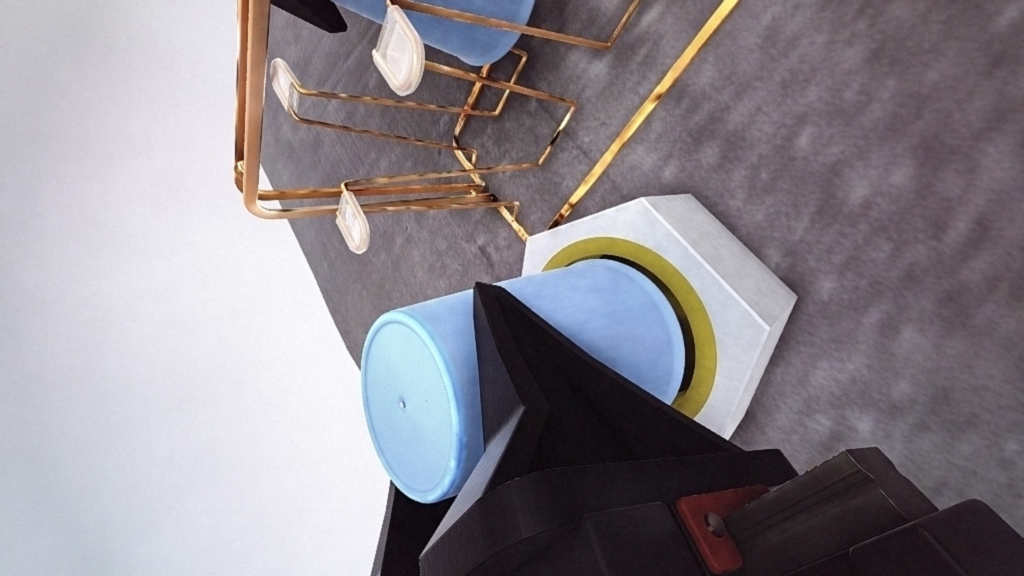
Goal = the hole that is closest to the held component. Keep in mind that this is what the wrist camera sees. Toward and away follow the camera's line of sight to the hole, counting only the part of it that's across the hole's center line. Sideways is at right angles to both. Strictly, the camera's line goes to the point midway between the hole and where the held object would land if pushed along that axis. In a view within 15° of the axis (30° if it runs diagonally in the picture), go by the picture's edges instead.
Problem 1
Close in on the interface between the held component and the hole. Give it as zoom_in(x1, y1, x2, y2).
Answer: zoom_in(260, 66, 770, 576)
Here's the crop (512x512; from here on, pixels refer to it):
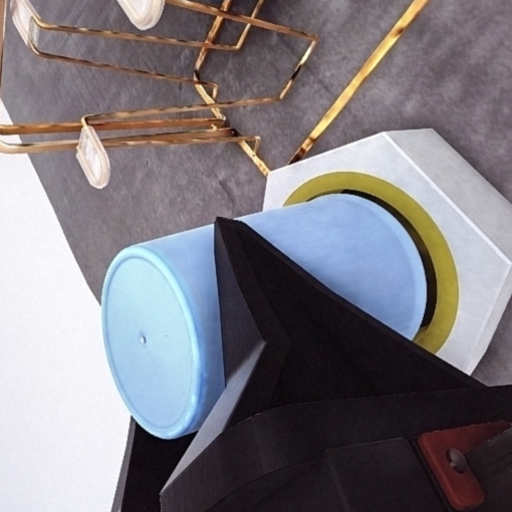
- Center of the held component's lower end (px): x=339, y=279
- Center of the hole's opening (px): x=347, y=274
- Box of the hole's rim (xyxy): [281, 189, 437, 356]
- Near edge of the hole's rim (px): x=419, y=234
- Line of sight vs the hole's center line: 37°
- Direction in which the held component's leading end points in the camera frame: [0.71, -0.07, 0.71]
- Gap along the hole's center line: 8 mm
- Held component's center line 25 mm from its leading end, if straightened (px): x=309, y=295
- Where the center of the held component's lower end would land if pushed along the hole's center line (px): x=348, y=274
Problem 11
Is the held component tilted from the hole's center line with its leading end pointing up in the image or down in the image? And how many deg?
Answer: 6° down
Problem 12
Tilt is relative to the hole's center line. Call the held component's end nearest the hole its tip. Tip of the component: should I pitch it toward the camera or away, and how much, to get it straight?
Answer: Toward, 4°
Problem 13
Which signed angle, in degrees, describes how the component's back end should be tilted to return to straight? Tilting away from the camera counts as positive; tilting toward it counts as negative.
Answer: +4°
